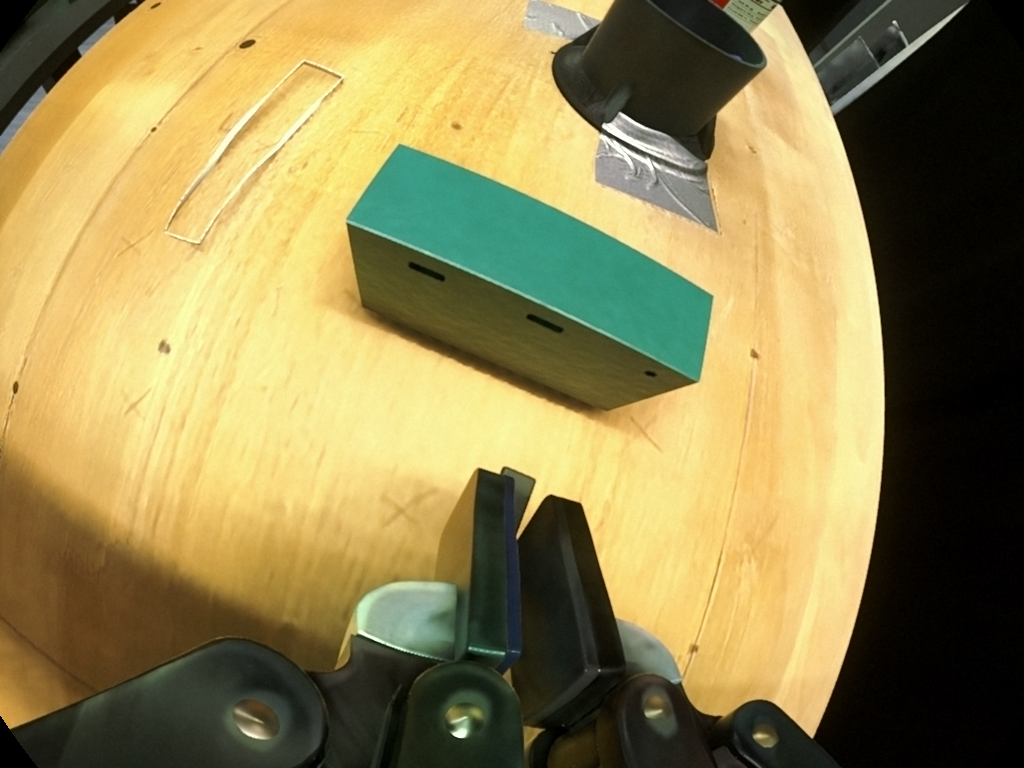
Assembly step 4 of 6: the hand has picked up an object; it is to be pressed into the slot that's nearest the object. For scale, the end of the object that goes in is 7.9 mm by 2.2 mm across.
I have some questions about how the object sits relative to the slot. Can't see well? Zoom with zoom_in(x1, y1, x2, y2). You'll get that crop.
zoom_in(430, 250, 680, 500)
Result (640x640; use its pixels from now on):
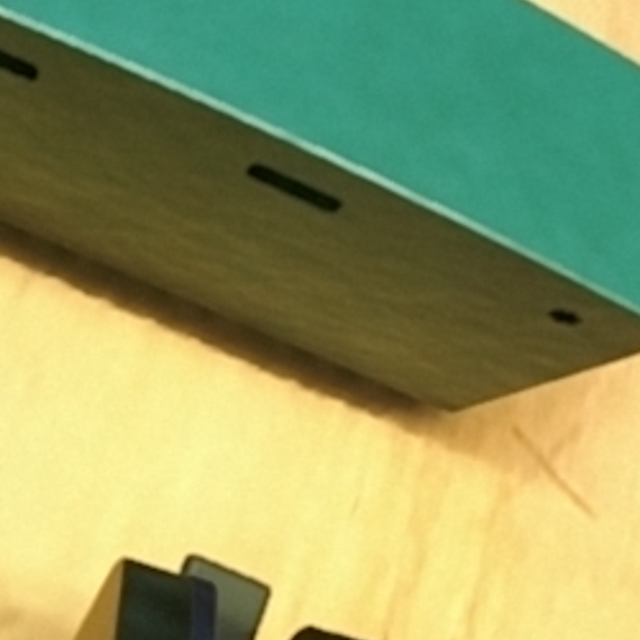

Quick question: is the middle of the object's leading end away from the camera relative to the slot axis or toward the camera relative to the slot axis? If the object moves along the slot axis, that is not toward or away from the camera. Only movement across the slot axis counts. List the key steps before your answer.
Leading end at (231, 568), slot at (294, 188)
Gap along the axis ≈ 34.6 mm
Pushed straight in, it lands at (357, 198)
Its miss has a component of 10.7 px toward the camera
Scale that way ≈ 4.74 px/mm
Offset = 10.7 / 4.74 = 2.3 mm
=> toward

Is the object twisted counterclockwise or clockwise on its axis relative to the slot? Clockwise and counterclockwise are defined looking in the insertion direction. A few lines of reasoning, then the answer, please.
Across its leading end, its midline runs from (189, 550) to (272, 584)
Matched to the slot, that would run from (187, 550) to (274, 585)
So it's rolled about 7° clockwise
=> clockwise

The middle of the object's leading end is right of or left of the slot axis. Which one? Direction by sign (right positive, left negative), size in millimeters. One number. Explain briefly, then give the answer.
Leading end at (231, 568), slot at (294, 188)
Gap along the axis ≈ 34.6 mm
Pushed straight in, it lands at (357, 198)
Its miss has a component of 63.1 px right
Scale that way ≈ 11.0 px/mm
Offset = 63.1 / 11.0 = 5.7 mm
=> 5.7

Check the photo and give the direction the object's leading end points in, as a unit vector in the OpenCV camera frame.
[0.34, -0.89, 0.29]
